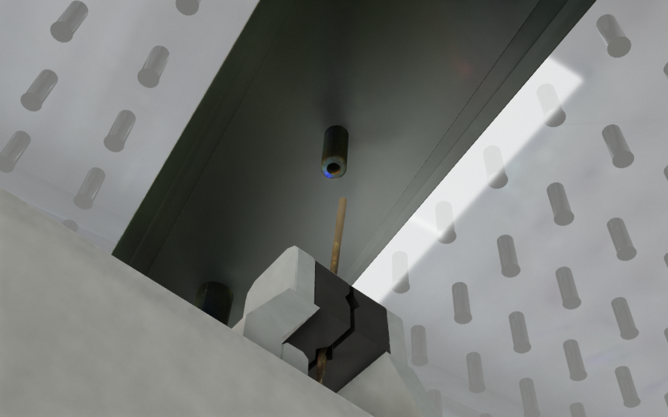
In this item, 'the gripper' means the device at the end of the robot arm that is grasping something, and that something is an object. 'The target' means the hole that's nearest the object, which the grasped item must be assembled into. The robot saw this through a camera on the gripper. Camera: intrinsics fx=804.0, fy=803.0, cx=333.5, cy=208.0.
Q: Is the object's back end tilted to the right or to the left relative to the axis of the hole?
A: left
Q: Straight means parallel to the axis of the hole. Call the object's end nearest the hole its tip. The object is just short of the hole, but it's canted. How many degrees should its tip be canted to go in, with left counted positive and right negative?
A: +2°
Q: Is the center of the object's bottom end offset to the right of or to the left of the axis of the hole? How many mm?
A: 3 mm right
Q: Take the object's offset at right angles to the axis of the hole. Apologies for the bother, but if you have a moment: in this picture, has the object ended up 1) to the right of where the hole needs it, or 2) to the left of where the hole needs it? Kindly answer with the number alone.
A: 1
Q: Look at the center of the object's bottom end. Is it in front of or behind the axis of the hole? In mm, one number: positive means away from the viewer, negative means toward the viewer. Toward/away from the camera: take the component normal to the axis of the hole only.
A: 2
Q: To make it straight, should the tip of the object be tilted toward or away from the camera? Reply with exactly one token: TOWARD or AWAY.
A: AWAY
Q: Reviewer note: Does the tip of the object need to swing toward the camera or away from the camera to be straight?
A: The tip needs to swing 2° away from the camera.
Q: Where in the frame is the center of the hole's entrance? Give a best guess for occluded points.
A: (333, 168)
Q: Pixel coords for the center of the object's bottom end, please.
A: (343, 199)
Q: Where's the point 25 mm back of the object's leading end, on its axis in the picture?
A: (334, 266)
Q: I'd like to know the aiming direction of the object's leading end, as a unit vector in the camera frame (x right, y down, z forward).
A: [0.09, -0.62, 0.78]
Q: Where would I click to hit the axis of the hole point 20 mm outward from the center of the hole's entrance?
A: (329, 214)
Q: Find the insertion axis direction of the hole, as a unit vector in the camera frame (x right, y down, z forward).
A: [0.05, -0.60, 0.80]
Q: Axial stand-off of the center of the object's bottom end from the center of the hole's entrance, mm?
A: 10 mm
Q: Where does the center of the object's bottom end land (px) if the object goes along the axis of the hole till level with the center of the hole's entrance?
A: (344, 176)
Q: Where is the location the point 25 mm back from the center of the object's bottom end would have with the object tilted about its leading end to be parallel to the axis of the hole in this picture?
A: (338, 263)
